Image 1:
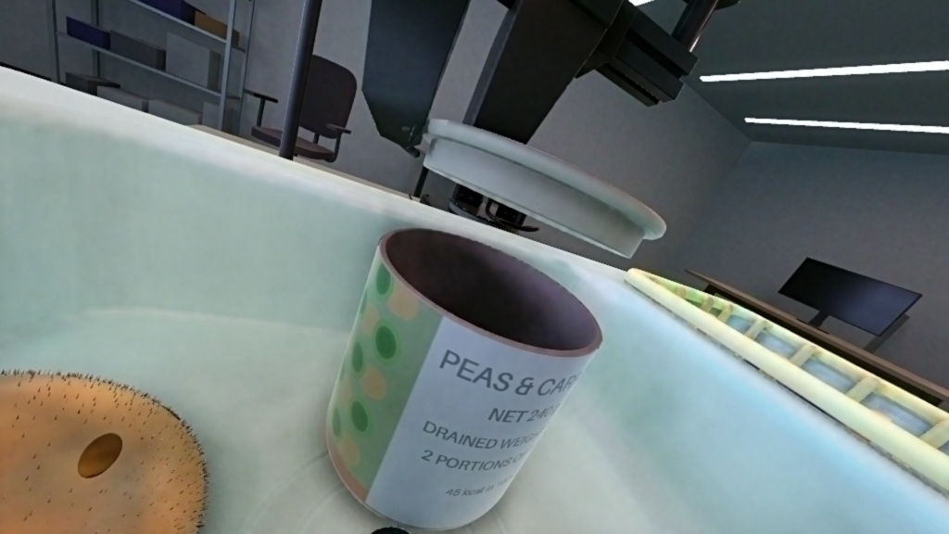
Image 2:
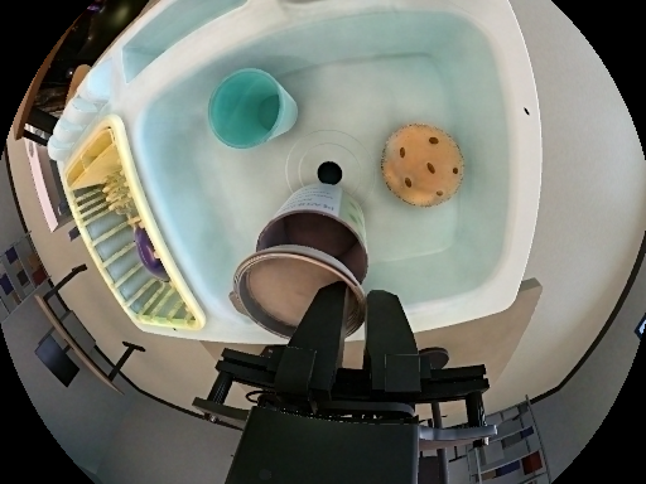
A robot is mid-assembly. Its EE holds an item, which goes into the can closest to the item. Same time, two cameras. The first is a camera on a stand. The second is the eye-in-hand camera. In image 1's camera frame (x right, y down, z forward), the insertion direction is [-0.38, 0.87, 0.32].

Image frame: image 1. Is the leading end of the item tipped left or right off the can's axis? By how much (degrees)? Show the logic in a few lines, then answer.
Leading end at (523, 211)
10 mm back along its center line: (539, 176)
If it were straight, that would be at (539, 176)
The difference has a component of 0.3 px right
At about 3.77 px/mm, that's 0.3 / 3.77 = 0.1 mm
Its back end leans asin(0.1 / 10) = 1° that way, so its leading end points left
Answer: Left, 1°
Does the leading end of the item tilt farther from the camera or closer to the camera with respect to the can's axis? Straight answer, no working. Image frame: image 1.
Closer
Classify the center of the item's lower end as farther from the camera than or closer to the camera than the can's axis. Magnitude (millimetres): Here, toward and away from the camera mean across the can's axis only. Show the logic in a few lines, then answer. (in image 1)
Image 1: leading end at (523, 211), can at (494, 276)
Image 2: leading end at (300, 293), can at (309, 263)
Let g be the gap along the axis, d the offset away from image 1's camera, and s the offset to the right in image 1
s ≈ -0.1 mm
In image 1 it looks 19.5 mm out along the axis: 0.95 g + 0.32 d = 19.5
In image 2 it looks 15.3 mm out along the axis: 0.57 g + 0.82 d - 0.03 s = 15.3
Solving: g = 18.6 mm, d = 5.7 mm
Answer: Farther, 5.7 mm
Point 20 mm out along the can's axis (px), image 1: (525, 208)
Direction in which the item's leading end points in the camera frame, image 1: [-0.40, 0.89, 0.22]
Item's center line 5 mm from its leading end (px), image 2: (298, 300)
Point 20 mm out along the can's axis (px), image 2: (302, 287)
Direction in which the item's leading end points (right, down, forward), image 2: [0.16, -0.55, 0.82]
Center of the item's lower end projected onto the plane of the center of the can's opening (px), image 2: (307, 271)
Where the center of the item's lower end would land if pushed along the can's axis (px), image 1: (496, 270)
